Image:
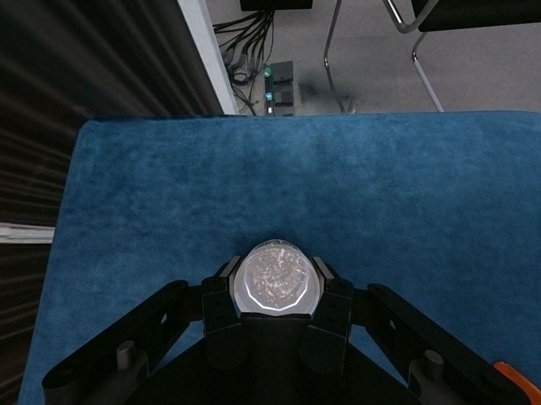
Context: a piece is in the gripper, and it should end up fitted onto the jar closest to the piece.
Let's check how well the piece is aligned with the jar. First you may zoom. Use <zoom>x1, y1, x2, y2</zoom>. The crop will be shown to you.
<zoom>200, 220, 340, 360</zoom>
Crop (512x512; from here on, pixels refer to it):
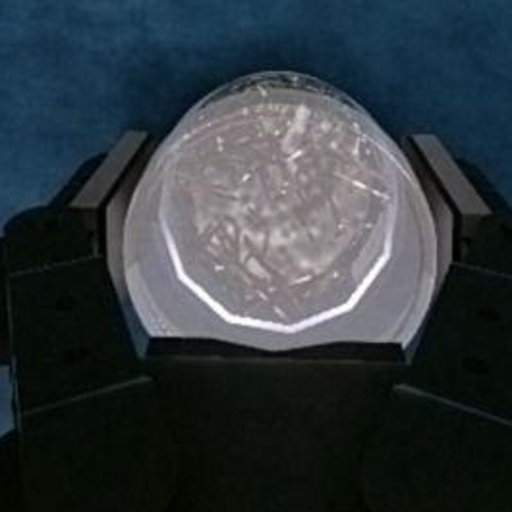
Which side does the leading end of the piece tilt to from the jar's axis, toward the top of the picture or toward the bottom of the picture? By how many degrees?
15° up
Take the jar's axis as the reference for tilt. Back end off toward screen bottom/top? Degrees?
Toward screen bottom, 15°
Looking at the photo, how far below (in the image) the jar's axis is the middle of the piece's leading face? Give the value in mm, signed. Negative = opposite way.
+3.1
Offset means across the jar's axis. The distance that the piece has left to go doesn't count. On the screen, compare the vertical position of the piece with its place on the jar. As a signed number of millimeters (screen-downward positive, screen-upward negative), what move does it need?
-3.1 mm
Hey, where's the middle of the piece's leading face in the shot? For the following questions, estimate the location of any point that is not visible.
x=278, y=232
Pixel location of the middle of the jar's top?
x=277, y=202
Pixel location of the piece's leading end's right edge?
x=428, y=234
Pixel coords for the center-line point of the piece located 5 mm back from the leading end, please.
x=278, y=246
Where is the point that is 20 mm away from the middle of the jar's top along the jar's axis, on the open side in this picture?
x=277, y=225
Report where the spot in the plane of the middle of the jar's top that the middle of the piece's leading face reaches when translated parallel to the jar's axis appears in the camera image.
x=278, y=218
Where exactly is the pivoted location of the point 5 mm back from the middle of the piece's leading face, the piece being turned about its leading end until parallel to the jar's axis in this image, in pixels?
x=278, y=239
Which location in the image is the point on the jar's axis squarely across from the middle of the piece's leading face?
x=277, y=215
